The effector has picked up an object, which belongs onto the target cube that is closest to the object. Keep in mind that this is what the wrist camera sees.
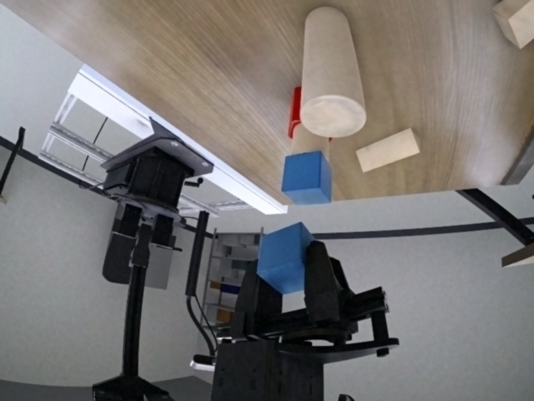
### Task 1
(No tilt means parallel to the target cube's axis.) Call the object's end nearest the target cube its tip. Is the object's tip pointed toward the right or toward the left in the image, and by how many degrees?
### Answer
Toward the left, 4°
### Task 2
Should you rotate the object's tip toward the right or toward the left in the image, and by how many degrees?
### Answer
Toward the right, 4°
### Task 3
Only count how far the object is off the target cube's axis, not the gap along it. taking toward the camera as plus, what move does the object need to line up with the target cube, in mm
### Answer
-3.5 mm
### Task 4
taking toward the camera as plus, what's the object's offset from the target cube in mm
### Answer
+3.5 mm
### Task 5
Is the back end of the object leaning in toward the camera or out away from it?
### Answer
toward
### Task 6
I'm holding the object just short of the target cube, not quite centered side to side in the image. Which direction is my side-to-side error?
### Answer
Leftward.
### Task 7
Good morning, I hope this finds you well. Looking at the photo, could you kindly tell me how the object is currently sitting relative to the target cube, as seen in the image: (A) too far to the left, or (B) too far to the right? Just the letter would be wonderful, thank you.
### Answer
A
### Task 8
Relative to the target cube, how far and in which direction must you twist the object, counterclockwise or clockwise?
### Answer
Twist it 7° clockwise.
